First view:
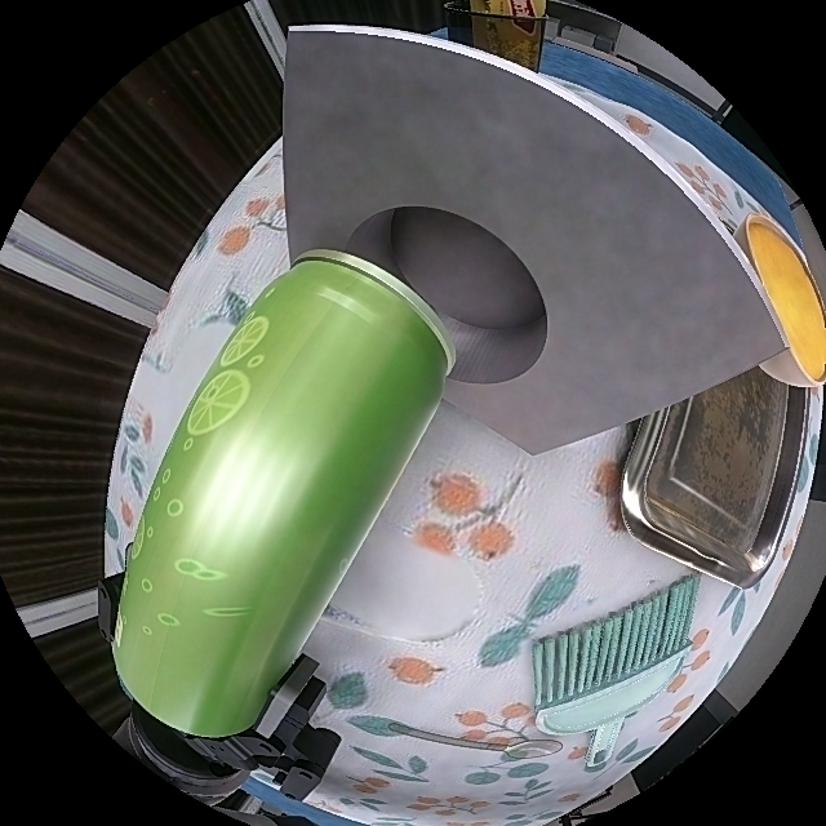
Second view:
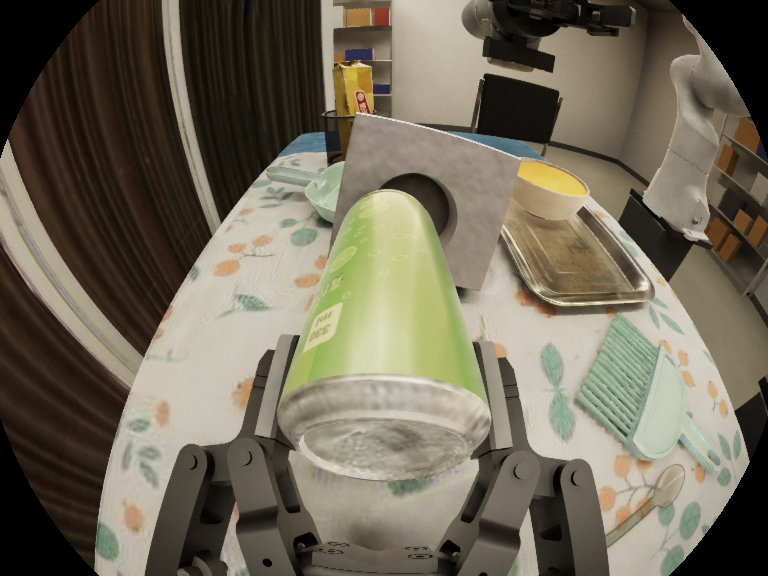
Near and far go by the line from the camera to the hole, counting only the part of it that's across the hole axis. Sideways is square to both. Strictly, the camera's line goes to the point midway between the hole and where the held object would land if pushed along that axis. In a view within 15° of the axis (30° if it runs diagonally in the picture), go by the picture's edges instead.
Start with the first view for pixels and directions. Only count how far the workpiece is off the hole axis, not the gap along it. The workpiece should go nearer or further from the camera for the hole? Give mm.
Nearer, 13.7 mm.
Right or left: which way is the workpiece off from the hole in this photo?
It's off to the left.
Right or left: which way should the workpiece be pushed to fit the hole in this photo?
It should be pushed to the right.
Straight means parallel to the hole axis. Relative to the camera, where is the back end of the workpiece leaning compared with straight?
Away from the camera
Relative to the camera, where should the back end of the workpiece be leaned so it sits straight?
Toward the camera
